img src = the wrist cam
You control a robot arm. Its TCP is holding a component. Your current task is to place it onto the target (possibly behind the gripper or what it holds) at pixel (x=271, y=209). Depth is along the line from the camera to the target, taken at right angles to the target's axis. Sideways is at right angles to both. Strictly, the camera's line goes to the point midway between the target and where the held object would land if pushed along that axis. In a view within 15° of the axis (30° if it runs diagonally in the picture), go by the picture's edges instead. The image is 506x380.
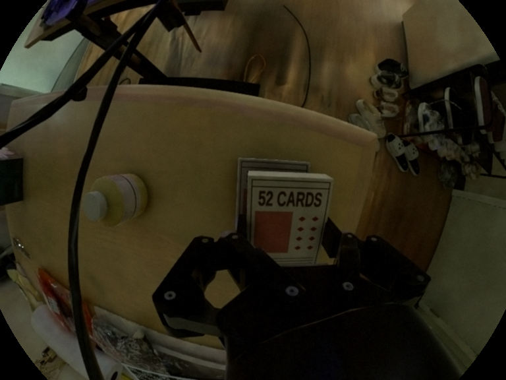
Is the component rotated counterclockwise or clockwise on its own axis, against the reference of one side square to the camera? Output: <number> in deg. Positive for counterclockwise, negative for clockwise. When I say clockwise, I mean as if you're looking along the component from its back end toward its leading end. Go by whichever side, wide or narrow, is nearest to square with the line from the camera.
-22.5
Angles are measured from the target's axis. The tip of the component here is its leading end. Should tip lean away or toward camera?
away
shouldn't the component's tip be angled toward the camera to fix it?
no
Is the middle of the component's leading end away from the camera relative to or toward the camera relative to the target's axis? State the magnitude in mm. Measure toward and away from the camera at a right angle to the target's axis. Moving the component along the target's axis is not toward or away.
away, 13 mm
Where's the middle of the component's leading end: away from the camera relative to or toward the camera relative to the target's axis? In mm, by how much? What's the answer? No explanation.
away, 13 mm
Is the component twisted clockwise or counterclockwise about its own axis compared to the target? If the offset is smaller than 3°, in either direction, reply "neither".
neither
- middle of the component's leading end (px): (283,222)
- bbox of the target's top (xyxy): [234, 157, 310, 254]
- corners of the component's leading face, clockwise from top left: (248,170), (325,174), (310,261), (245,262)
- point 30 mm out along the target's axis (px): (275,219)
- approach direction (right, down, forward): [0.01, -0.14, 0.99]
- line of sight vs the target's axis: 14.6°
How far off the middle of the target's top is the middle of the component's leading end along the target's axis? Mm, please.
Can't tell exactly when looking along the axis: probably 0 to 14 mm. A look from the side would settle it.
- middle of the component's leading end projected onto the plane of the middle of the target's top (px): (282,219)
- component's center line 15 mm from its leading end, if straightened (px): (286,228)
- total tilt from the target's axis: 8.8°
